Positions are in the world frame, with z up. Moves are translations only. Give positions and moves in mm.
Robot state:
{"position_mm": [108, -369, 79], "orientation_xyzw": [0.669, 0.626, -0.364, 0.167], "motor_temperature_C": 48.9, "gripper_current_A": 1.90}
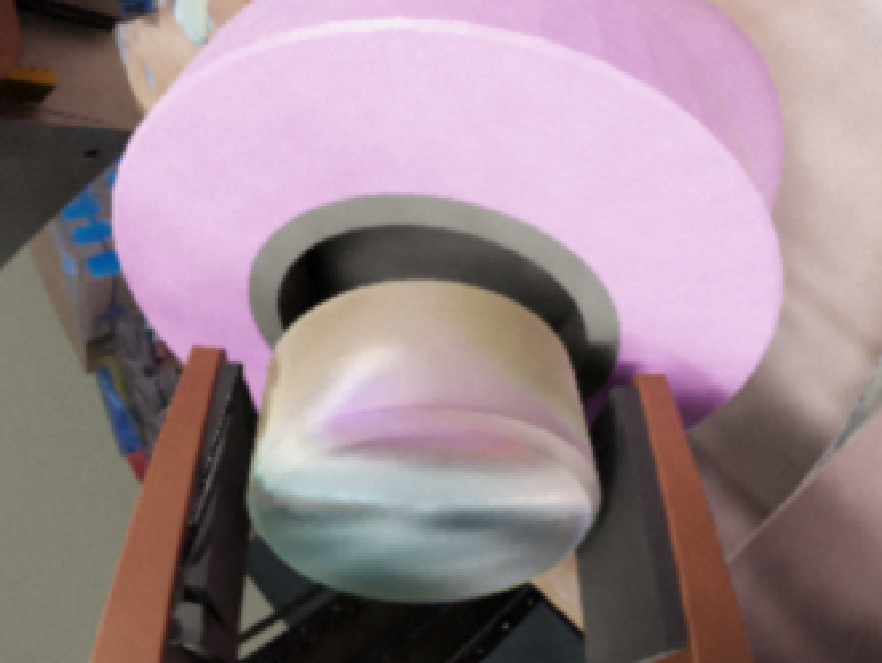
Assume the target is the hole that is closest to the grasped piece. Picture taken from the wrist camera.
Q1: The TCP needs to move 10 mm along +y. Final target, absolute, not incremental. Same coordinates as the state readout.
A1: [108, -359, 79]
